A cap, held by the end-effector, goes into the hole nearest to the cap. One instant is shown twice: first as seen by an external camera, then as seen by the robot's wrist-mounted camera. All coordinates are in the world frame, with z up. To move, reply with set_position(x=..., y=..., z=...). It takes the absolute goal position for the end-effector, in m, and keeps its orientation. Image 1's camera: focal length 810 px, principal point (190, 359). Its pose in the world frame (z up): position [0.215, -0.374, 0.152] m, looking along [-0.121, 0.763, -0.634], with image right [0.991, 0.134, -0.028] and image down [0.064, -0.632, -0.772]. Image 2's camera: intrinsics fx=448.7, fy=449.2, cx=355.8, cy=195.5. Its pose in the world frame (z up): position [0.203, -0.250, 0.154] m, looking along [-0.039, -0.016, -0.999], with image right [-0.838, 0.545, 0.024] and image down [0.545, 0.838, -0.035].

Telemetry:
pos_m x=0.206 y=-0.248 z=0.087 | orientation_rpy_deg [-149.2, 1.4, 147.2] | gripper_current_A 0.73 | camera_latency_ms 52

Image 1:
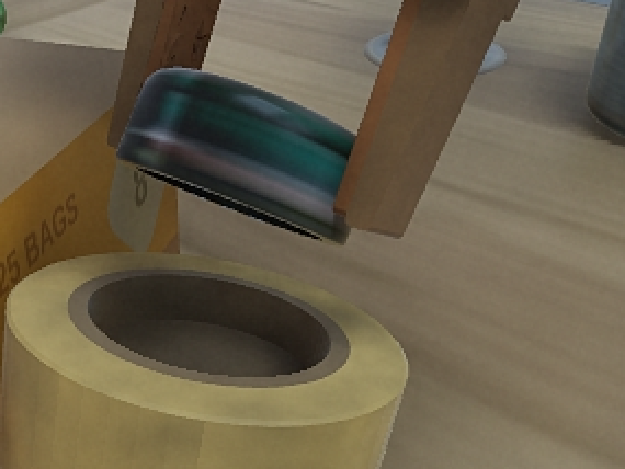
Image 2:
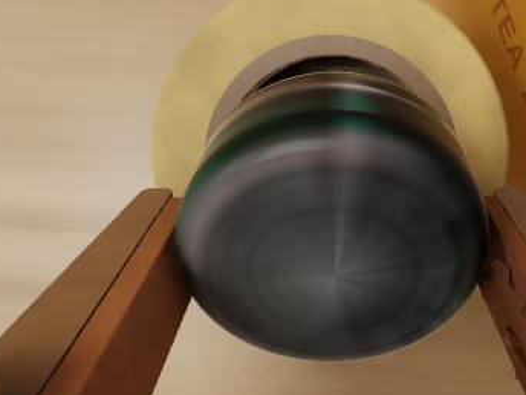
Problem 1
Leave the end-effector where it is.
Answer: set_position(x=0.206, y=-0.248, z=0.087)
